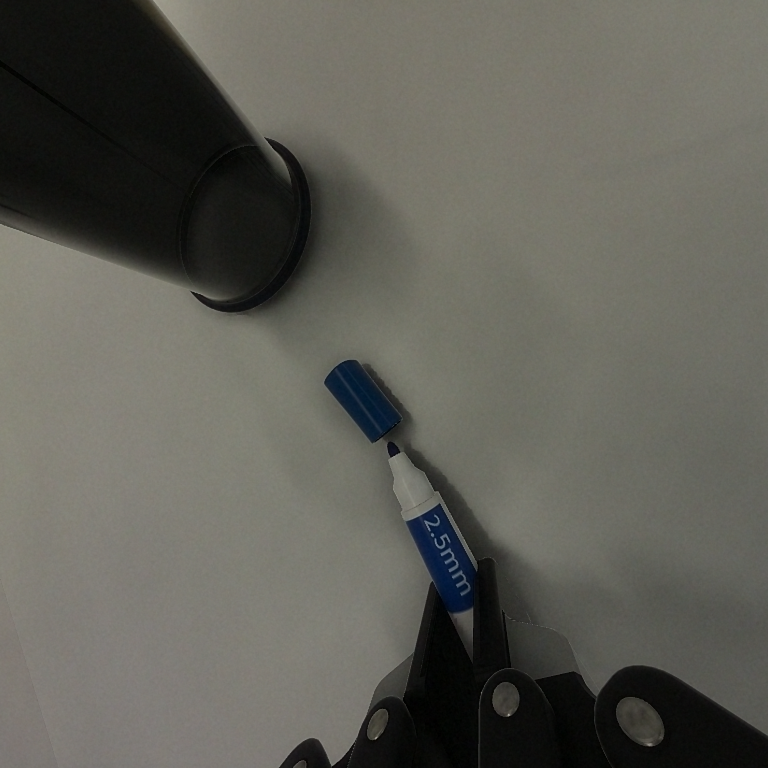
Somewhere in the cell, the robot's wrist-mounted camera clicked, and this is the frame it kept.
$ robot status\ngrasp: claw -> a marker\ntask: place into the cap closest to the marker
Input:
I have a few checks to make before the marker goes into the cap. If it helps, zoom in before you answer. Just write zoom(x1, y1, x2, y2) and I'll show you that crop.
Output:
zoom(320, 420, 430, 530)
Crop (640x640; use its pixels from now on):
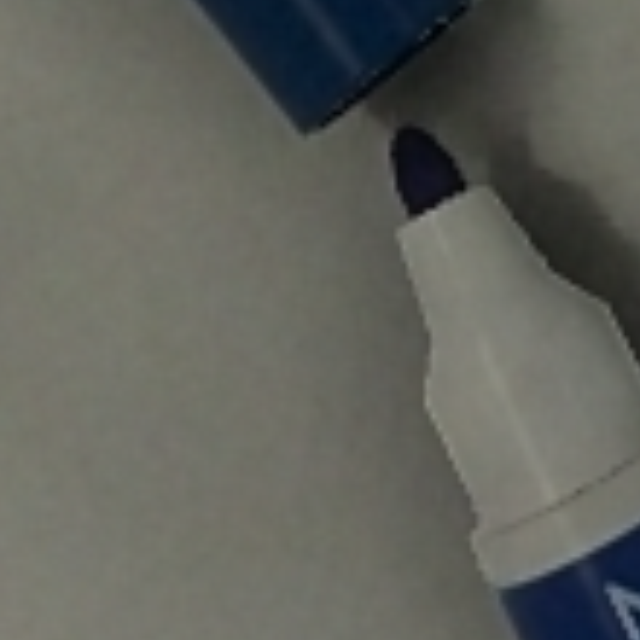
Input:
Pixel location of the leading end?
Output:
(401, 126)
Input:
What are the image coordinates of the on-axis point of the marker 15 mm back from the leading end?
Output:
(508, 336)
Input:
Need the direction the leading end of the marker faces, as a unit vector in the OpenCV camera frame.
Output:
[-0.45, -0.83, 0.34]
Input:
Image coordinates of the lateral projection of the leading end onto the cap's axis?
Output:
(427, 105)
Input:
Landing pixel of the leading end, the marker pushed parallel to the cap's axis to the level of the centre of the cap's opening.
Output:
(369, 86)
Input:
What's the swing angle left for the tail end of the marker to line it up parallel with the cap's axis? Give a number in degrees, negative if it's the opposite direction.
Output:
-11.4
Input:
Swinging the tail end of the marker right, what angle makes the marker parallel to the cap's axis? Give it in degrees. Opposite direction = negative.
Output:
11.4
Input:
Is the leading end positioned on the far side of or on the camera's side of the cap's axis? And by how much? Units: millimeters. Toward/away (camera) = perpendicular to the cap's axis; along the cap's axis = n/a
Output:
Hard to tell from this view: probably between 12.0 mm to the camera's side and 16.0 mm to the far side. A closer look or another angle would help.
